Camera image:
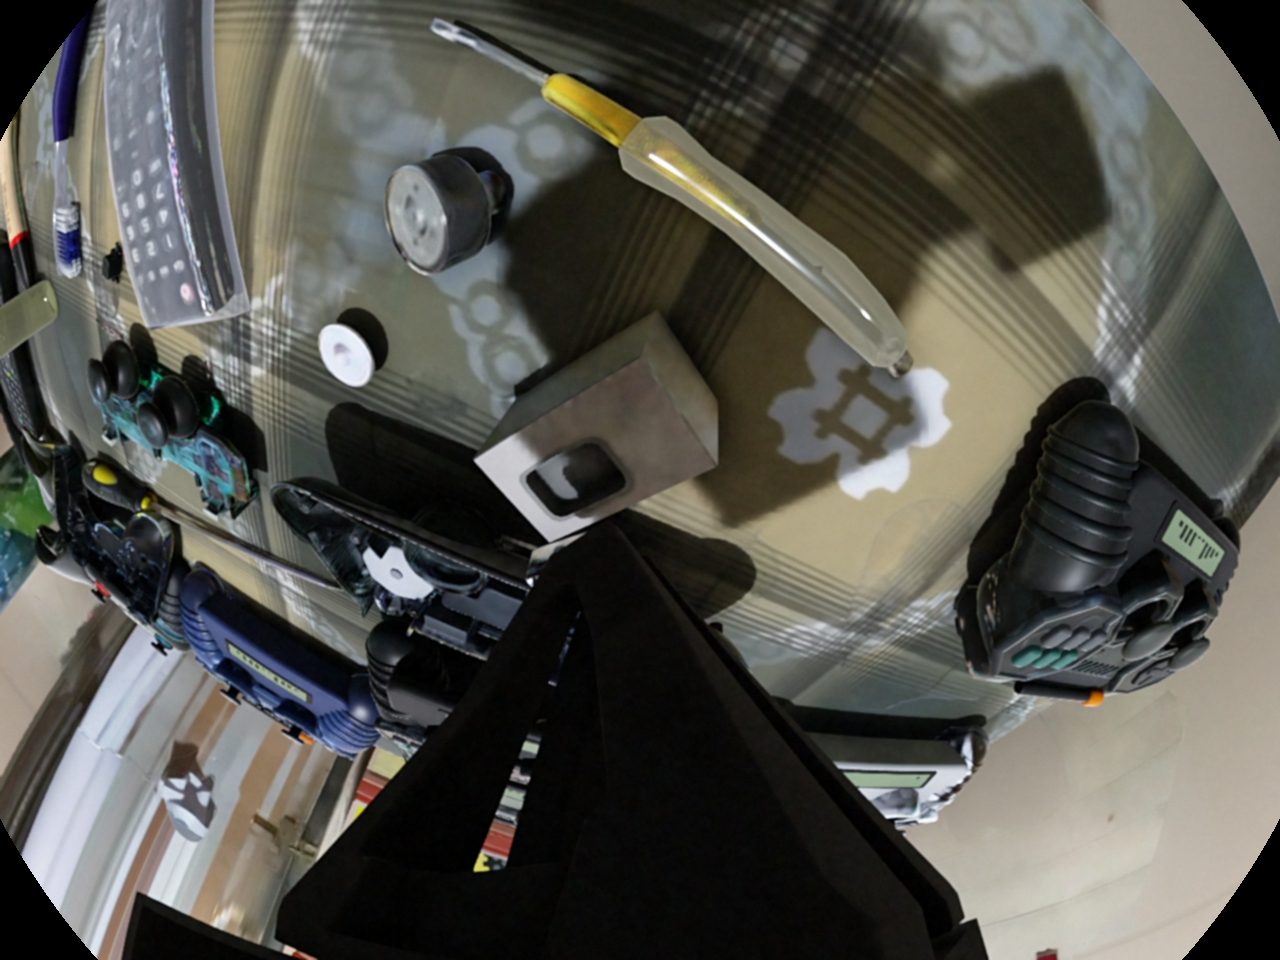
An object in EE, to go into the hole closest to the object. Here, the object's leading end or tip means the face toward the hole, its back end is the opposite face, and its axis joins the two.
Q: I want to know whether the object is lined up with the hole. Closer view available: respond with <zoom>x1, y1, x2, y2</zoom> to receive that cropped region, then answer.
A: <zoom>510, 370, 770, 630</zoom>
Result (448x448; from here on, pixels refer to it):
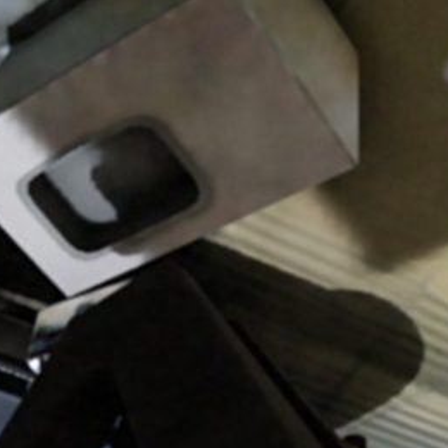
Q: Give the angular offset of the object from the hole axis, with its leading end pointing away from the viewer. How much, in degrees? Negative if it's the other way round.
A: -6
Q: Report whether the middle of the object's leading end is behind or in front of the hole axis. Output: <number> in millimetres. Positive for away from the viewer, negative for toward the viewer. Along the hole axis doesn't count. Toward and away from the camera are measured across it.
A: 2
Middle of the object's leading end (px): (119, 319)
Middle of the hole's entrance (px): (109, 191)
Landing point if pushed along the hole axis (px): (150, 221)
